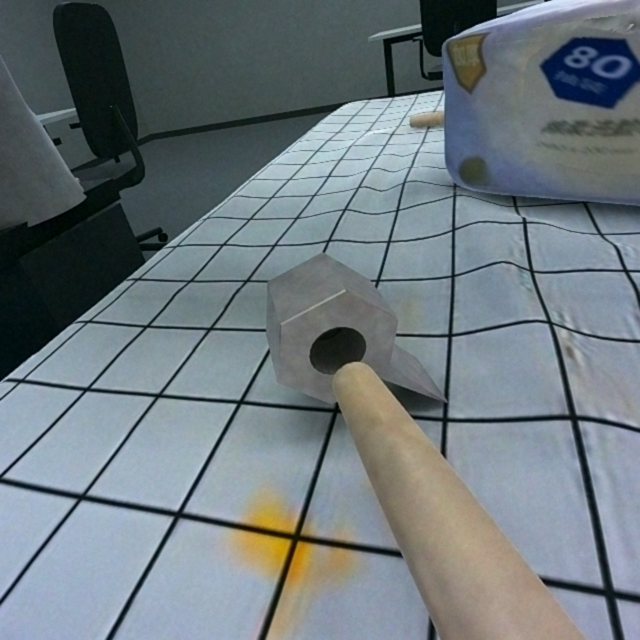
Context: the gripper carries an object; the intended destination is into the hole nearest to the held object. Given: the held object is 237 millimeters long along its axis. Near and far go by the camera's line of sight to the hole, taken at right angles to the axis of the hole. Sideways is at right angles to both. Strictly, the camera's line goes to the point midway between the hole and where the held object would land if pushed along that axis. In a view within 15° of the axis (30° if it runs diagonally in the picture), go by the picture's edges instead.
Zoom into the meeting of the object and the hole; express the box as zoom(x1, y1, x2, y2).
zoom(260, 290, 500, 530)
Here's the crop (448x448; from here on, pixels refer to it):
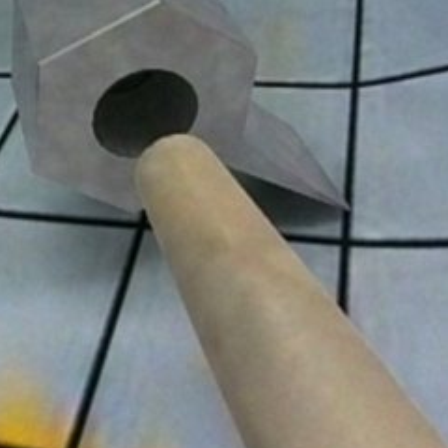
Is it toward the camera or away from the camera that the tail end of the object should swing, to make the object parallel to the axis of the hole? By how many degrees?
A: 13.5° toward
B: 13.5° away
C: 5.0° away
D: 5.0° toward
B
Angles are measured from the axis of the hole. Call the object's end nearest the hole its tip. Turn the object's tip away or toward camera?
toward
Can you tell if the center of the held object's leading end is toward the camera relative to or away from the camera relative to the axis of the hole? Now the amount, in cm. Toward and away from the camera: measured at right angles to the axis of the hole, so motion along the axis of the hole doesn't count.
Toward, 0.2 cm
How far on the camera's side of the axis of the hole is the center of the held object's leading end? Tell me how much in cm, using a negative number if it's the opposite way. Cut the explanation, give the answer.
+0.2
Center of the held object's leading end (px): (174, 169)
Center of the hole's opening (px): (145, 115)
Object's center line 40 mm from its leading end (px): (272, 342)
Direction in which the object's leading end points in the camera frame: [-0.17, -0.29, 0.94]
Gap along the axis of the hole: 1.6 cm
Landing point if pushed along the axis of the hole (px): (144, 106)
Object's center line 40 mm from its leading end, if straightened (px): (285, 409)
